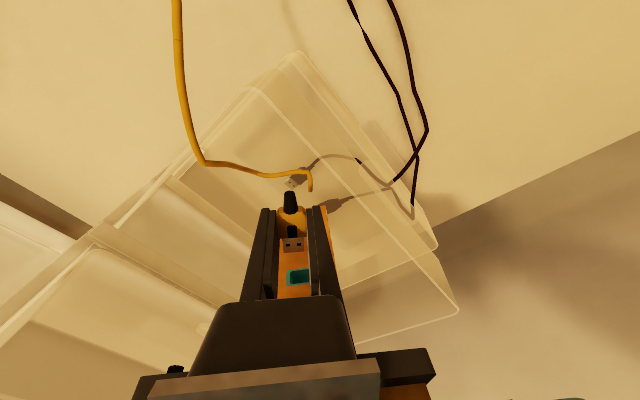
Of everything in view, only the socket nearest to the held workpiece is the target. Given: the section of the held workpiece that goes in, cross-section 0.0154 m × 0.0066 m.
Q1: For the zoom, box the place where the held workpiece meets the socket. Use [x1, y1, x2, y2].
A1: [210, 150, 360, 300]
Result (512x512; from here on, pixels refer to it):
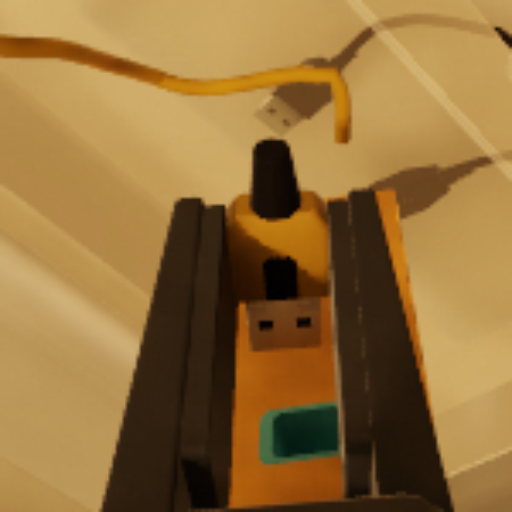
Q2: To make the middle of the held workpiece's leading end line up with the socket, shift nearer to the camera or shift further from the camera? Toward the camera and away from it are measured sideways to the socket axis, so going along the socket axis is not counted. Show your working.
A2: Leading end at (286, 339), socket at (323, 429)
Gap along the axis ≈ 16.2 mm
Pushed straight in, it lands at (302, 401)
Its miss has a component of 32.2 px further from the camera
Scale that way ≈ 4.55 px/mm
Offset = 32.2 / 4.55 = 7.1 mm
Answer: nearer
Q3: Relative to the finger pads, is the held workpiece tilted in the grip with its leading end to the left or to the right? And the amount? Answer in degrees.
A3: 0°
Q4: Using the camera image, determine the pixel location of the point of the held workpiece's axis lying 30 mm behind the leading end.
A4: (275, 199)
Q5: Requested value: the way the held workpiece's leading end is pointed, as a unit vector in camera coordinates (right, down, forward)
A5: [-0.01, 0.81, 0.59]
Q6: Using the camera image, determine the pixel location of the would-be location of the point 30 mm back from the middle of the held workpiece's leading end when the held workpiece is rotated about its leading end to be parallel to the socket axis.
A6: (252, 199)
